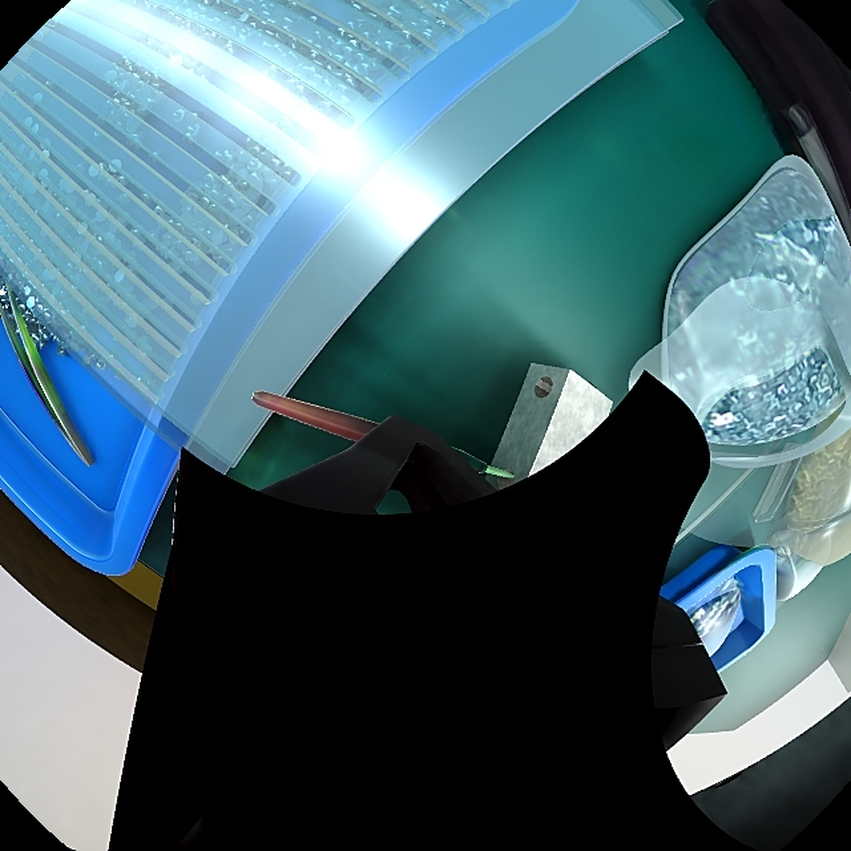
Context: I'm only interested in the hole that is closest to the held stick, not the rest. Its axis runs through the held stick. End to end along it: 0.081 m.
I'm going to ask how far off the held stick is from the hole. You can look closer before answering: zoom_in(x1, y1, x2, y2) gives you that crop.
zoom_in(440, 410, 580, 550)
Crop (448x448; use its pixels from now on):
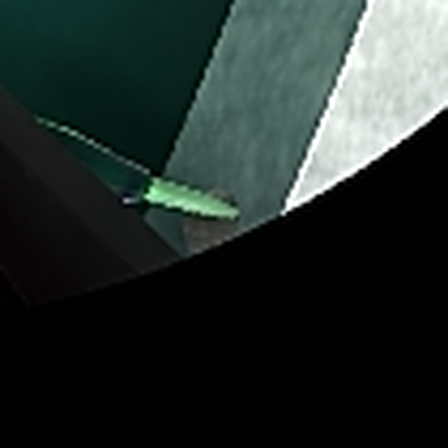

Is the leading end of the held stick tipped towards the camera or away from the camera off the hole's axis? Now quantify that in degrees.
towards, 3 degrees

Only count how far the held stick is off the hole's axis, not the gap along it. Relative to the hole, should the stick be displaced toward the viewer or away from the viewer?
Away from the viewer

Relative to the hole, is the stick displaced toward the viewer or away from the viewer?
Toward the viewer
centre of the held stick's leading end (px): (233, 212)
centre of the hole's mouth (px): (211, 224)
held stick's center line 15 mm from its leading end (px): (124, 180)
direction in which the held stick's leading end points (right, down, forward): [0.81, 0.28, 0.51]
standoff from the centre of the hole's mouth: 2.5 mm
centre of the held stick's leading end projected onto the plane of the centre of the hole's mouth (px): (249, 217)
